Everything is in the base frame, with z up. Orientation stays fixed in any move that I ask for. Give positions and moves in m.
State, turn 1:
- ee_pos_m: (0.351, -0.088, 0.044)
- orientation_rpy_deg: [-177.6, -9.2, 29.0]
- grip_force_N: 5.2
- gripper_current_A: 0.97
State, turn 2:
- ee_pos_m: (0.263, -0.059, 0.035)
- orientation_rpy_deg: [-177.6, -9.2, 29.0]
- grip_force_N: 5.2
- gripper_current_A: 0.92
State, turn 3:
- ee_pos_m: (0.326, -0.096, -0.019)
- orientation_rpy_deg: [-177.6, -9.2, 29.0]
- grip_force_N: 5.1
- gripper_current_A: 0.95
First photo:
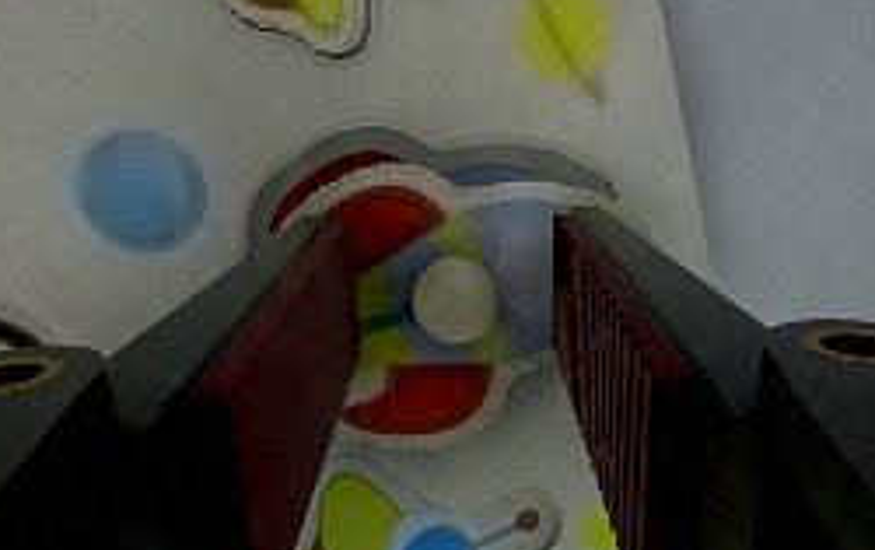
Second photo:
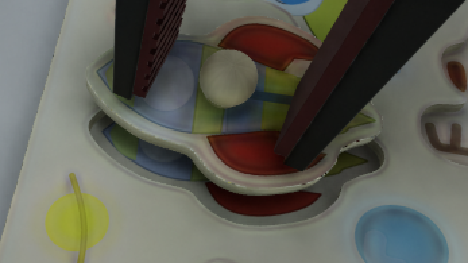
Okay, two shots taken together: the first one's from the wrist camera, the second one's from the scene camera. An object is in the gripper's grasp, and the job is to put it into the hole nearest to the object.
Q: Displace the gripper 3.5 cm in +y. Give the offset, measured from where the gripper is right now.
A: (0.000, 0.035, 0.000)
